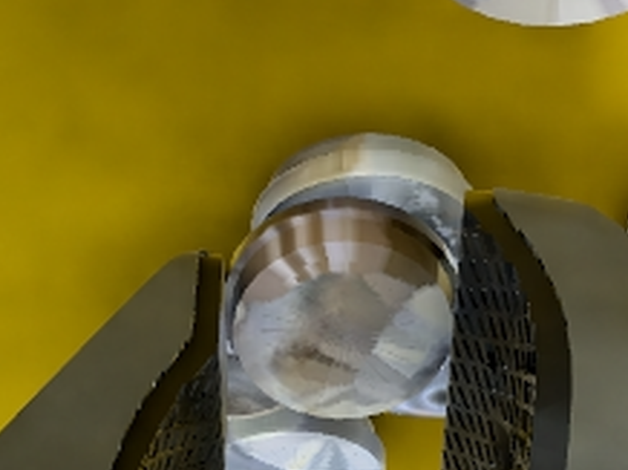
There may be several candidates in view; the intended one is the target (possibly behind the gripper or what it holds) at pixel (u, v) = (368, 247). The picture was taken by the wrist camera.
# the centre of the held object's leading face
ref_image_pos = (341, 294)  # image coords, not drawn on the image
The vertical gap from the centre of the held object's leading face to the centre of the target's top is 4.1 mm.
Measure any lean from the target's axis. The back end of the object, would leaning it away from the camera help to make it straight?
Yes
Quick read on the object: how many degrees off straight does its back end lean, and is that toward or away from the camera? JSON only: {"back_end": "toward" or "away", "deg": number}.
{"back_end": "toward", "deg": 19}
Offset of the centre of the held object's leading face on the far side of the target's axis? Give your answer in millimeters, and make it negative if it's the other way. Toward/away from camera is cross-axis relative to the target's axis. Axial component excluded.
+2.9
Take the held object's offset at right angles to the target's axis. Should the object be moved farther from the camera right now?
No
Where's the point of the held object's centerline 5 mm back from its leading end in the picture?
(342, 323)
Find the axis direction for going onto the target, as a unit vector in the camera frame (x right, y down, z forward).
[0.00, -0.69, 0.73]
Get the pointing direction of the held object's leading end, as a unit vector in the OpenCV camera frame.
[-0.01, -0.41, 0.91]
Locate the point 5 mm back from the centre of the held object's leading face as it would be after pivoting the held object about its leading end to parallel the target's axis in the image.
(342, 334)
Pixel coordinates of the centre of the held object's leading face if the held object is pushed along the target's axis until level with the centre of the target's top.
(341, 263)
